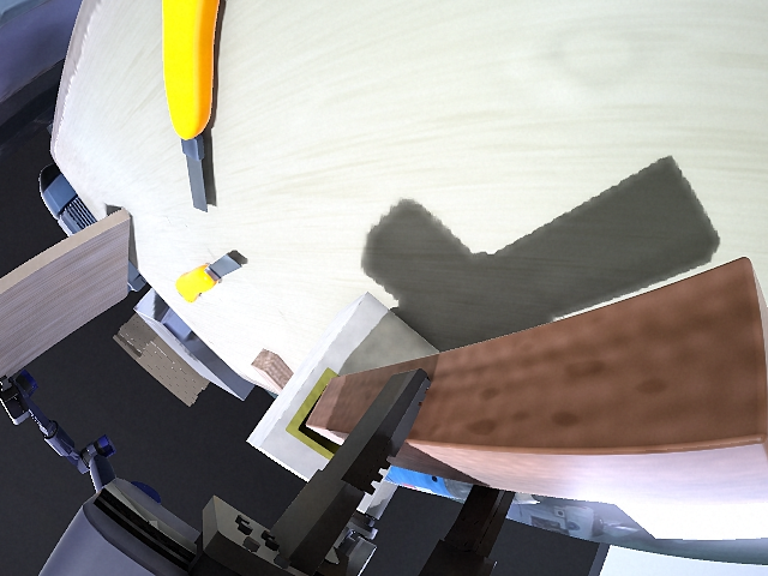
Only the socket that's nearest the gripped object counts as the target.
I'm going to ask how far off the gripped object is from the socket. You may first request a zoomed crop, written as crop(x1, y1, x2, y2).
crop(230, 170, 620, 560)
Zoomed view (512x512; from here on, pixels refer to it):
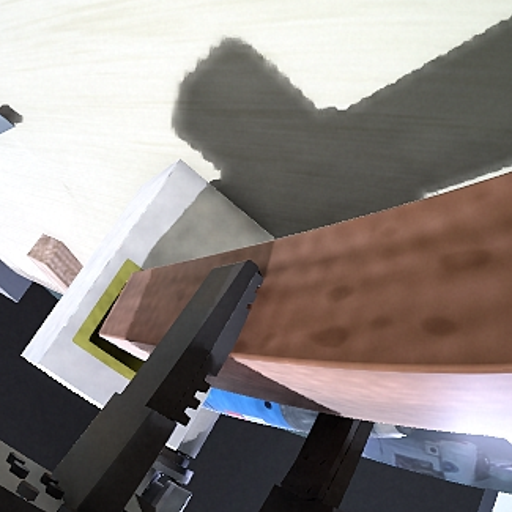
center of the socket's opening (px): (152, 335)
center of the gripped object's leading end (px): (154, 326)
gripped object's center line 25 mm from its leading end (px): (179, 328)
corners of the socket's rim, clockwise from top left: (132, 273), (210, 330), (172, 396), (87, 340)
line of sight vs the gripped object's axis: 21°
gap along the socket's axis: 3.3 mm
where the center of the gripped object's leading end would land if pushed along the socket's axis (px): (151, 326)
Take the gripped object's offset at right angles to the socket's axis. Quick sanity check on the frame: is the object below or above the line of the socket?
Above
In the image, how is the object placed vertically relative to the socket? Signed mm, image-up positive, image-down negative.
+4.1 mm
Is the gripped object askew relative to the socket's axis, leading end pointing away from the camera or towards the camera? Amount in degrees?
1° away
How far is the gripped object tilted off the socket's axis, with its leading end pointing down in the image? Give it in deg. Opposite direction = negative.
-1
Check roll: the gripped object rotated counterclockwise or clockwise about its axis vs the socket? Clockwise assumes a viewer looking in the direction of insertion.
counterclockwise
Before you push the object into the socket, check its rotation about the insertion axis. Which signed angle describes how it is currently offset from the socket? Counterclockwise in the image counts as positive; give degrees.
+5°
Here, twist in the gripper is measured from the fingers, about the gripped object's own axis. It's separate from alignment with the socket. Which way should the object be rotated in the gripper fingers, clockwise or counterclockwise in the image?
Clockwise
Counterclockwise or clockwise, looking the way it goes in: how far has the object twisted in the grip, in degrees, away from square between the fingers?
counterclockwise, 6 degrees
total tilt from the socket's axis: 2°
